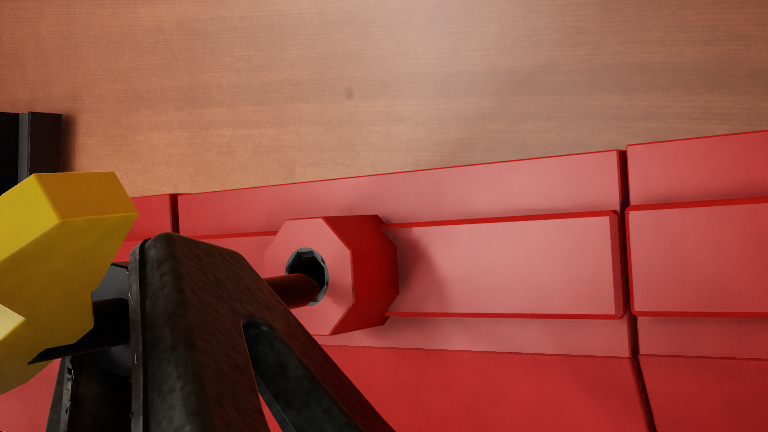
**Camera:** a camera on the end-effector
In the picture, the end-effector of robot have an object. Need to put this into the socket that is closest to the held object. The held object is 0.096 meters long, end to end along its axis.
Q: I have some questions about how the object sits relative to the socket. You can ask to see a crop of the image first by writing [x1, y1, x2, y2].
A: [200, 190, 370, 360]
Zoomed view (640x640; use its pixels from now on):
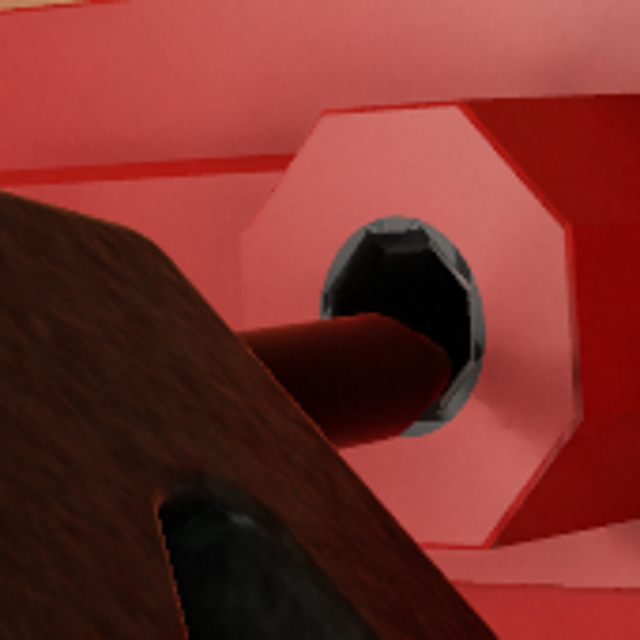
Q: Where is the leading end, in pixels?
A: (430, 367)
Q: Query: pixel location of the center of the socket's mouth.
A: (400, 327)
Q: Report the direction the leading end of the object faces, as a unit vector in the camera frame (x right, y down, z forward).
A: [0.38, 0.00, 0.92]
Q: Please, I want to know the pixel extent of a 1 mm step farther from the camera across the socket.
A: 15.1
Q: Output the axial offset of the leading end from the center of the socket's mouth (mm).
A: 1.9 mm
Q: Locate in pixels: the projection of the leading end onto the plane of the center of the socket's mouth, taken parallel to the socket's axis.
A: (456, 364)
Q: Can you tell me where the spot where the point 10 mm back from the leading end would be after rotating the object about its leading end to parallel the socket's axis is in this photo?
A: (287, 386)
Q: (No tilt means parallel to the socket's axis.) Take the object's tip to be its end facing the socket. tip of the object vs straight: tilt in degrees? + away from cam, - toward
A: +14°
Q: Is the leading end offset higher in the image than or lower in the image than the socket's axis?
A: lower
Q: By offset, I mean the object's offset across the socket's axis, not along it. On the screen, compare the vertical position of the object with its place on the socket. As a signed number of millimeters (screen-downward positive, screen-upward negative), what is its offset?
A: +2.2 mm
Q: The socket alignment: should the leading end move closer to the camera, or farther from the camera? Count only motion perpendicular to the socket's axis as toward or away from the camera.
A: farther
